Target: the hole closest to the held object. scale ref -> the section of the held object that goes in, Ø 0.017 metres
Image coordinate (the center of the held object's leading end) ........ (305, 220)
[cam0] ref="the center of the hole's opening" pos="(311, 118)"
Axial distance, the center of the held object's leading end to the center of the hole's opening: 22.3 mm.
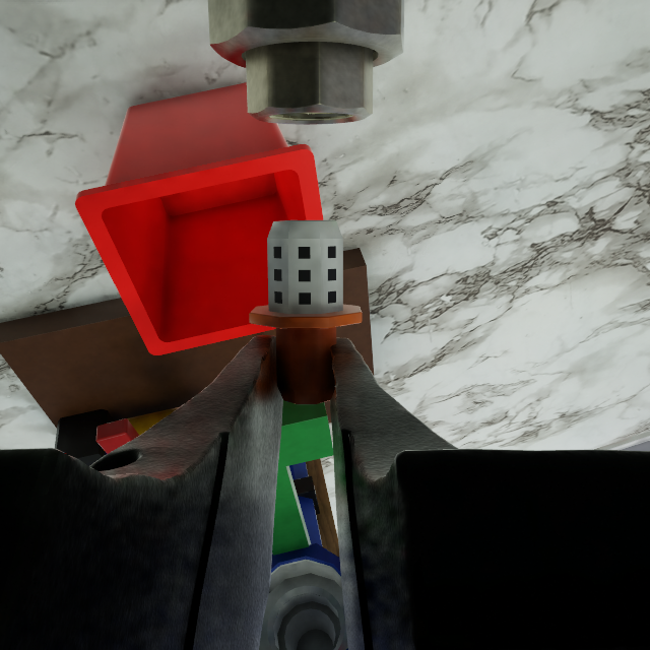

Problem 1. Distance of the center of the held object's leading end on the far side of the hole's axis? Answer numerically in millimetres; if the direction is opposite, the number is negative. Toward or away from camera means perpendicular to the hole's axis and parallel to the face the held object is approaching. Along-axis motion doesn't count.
-0.1

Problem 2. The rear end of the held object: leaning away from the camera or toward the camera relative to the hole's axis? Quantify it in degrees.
toward, 3.4°

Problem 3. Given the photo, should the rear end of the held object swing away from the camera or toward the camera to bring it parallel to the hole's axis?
away

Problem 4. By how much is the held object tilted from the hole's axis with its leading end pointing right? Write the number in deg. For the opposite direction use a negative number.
+0.4

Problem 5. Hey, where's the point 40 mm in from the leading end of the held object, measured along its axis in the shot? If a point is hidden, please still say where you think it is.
(307, 390)

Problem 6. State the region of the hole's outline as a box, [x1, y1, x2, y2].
[267, 112, 353, 123]

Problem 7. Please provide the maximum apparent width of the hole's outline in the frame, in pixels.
86 px

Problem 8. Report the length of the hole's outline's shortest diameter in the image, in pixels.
10 px

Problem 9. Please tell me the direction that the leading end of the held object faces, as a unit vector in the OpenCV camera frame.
[-0.01, -0.99, -0.15]

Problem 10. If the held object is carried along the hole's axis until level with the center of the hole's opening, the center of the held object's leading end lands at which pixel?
(303, 118)
